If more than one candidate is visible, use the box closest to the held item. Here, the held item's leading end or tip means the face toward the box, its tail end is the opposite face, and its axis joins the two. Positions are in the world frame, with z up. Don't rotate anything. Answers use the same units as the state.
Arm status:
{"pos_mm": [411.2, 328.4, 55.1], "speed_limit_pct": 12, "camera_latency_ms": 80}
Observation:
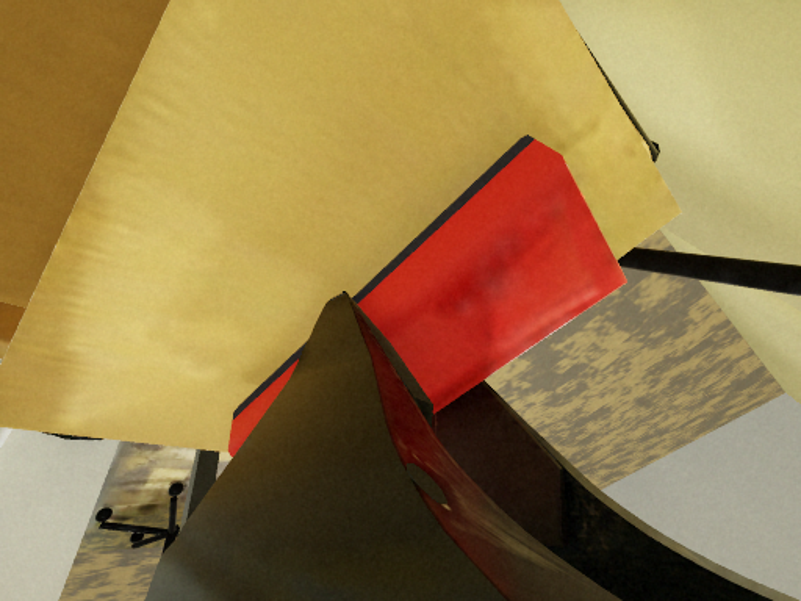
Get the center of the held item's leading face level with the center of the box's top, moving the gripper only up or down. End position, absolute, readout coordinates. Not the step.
[411.2, 328.4, 45.6]

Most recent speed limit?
12%

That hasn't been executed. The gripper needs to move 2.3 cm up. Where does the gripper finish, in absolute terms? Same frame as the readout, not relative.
[411.2, 328.4, 78.1]
